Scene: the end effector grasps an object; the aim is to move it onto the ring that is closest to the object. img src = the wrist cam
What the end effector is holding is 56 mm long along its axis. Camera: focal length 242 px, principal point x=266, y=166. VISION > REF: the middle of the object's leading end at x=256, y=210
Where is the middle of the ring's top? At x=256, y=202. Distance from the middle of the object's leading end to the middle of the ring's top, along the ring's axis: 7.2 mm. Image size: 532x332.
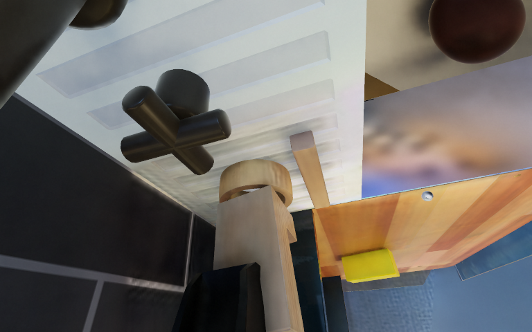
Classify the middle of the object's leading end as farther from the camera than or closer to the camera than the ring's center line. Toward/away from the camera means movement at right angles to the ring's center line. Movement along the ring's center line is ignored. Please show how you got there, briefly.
Leading end at x=256, y=210, ring at x=256, y=202
Gap along the axis ≈ 7.2 mm
Pushed straight on, it lands at x=256, y=197
Its miss has a component of 4.7 px closer to the camera
Scale that way ≈ 0.82 px/mm
Offset = 4.7 / 0.82 = 5.7 mm
Answer: Closer
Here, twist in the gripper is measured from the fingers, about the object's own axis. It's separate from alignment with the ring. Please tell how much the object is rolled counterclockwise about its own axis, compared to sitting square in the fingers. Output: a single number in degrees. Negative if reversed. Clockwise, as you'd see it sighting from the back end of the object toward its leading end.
0
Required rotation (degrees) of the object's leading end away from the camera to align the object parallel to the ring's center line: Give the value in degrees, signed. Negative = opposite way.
-12
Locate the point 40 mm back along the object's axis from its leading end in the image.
x=263, y=294
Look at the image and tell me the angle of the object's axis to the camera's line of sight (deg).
54°
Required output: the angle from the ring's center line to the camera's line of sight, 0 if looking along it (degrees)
65°
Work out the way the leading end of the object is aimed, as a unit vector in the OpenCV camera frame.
[-0.09, -0.69, 0.72]
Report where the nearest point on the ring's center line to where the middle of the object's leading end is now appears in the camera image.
x=257, y=214
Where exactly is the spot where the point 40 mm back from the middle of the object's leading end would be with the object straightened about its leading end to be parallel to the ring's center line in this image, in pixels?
x=260, y=299
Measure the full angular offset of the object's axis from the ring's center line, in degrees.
12°
